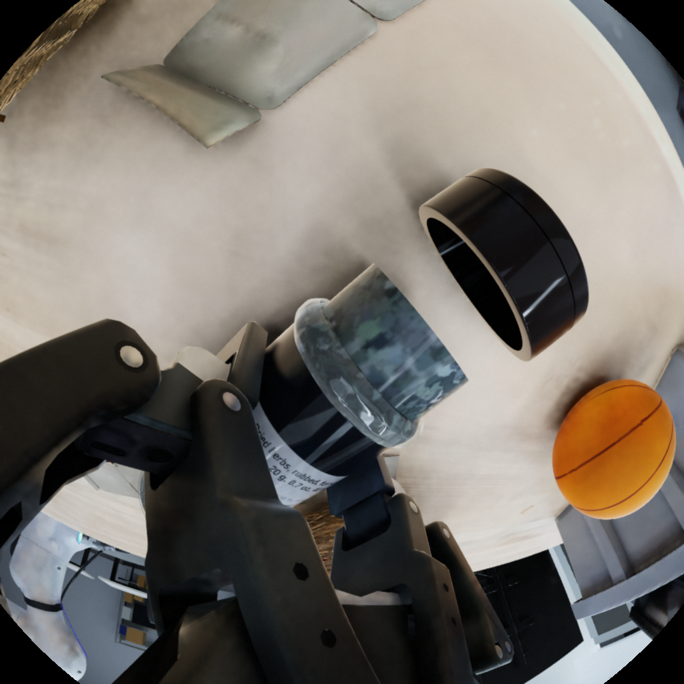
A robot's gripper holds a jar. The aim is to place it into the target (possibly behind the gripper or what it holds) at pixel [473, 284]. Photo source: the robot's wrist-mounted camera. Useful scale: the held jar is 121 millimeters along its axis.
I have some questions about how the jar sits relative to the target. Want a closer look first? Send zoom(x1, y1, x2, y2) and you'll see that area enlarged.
zoom(190, 90, 580, 480)
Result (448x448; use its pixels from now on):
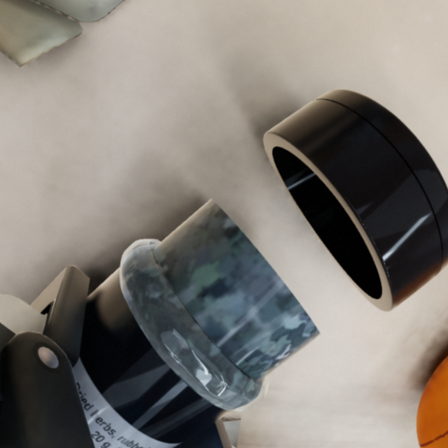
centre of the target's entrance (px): (326, 223)
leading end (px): (266, 266)
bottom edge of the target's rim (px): (374, 299)
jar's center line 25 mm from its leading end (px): (187, 329)
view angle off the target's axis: 78.6°
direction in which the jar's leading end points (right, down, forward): [0.75, -0.63, -0.22]
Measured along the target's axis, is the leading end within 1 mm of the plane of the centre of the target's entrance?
no
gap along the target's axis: 0.0175 m
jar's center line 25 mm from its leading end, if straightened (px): (184, 322)
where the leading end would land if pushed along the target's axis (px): (325, 224)
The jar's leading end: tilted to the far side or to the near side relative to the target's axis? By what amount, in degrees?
2.6° to the far side
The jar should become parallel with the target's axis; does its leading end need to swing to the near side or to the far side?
near side
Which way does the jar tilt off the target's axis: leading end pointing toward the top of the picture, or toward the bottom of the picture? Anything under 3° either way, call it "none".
up
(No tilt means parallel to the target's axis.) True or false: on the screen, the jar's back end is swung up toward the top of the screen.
False
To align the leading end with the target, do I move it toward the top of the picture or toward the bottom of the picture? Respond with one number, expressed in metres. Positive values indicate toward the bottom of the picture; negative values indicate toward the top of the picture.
-0.0001
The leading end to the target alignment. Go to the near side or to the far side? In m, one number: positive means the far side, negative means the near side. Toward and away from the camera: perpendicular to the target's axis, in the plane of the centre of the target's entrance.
-0.0018
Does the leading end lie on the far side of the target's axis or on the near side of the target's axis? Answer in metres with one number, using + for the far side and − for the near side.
0.0018
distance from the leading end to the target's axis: 0.0018 m
